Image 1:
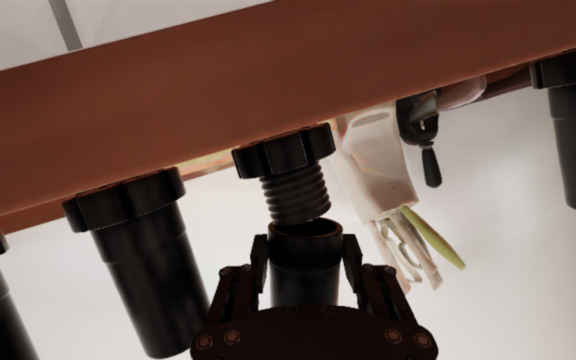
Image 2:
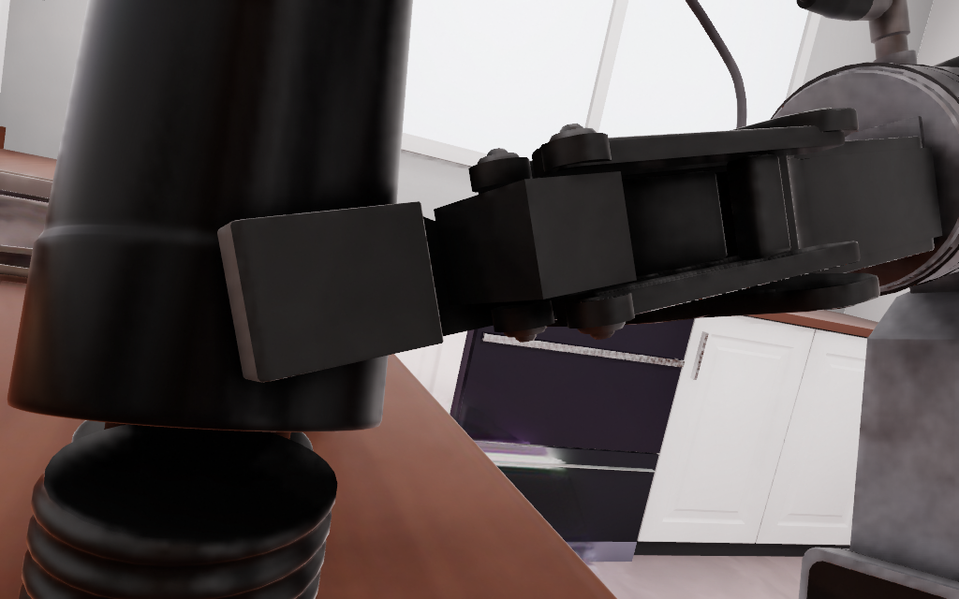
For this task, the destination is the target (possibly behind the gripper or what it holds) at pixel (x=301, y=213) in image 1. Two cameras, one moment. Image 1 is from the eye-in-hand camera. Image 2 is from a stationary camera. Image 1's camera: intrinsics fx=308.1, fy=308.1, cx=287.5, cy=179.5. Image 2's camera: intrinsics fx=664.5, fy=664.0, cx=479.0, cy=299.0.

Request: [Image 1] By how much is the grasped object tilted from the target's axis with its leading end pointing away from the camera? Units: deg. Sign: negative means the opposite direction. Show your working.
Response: Leading end at (305, 225)
30 mm back along its center line: (304, 274)
If it were straight, that would be at (318, 271)
The difference has a component of 0.2 px closer to the camera
At about 0.81 px/mm, that's 0.2 / 0.81 = 0.2 mm
Its tail end leans asin(0.2 / 30) = 0° that way
=> 0

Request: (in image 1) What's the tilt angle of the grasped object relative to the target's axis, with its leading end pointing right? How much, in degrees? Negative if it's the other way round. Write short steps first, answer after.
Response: Leading end at (305, 225)
30 mm back along its center line: (304, 274)
If it were straight, that would be at (318, 271)
The difference has a component of 14.2 px left
At about 1.68 px/mm, that's 14.2 / 1.68 = 8.5 mm
Its tail end leans asin(8.5 / 30) = 16° that way, so its leading end points right
=> 16
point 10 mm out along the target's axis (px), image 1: (306, 229)
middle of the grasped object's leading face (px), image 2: (211, 414)
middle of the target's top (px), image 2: (200, 470)
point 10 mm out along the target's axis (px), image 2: (213, 396)
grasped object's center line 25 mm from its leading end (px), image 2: (236, 224)
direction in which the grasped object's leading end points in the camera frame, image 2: [-0.08, 0.99, -0.13]
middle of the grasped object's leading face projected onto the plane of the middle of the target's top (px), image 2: (201, 470)
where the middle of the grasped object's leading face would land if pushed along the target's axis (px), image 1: (301, 213)

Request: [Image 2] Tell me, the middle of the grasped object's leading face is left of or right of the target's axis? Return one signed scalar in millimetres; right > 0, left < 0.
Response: 0.1

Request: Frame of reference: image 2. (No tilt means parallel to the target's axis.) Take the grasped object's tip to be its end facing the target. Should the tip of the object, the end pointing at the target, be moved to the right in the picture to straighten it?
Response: No

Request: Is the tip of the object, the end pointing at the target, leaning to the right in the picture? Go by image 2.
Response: Yes
